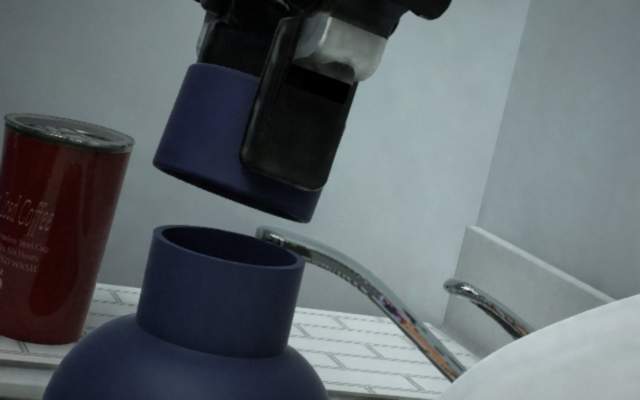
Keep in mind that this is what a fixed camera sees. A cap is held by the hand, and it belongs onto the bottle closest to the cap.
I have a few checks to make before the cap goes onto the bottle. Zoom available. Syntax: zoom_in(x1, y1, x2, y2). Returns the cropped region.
zoom_in(80, 100, 330, 350)
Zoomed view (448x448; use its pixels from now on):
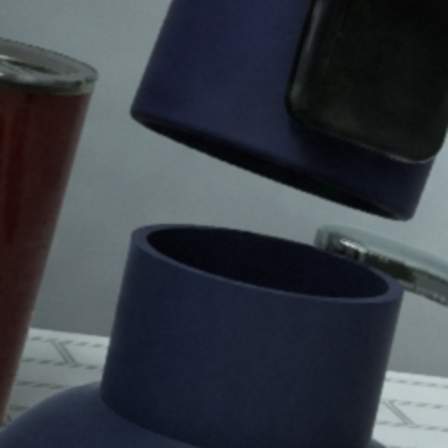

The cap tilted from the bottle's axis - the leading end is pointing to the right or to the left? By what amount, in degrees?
9° left

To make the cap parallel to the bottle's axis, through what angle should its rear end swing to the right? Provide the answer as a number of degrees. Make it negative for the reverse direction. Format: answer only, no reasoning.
-9

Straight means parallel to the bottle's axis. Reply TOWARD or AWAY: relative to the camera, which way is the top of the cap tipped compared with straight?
AWAY

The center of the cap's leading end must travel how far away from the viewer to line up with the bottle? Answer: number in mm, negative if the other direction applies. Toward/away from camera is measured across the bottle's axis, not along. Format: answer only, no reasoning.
-23.9

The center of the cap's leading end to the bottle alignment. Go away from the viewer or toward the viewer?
Toward

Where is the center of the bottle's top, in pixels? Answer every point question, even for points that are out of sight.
[268, 262]

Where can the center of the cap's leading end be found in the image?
[269, 170]

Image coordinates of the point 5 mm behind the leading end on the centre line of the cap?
[282, 137]

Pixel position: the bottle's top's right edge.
[405, 291]

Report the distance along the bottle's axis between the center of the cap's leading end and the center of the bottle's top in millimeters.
8.0 mm

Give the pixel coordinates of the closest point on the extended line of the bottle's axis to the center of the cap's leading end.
[281, 203]

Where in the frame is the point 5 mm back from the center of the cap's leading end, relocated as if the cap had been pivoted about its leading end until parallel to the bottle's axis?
[276, 136]

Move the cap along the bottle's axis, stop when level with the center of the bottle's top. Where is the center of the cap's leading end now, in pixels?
[257, 225]
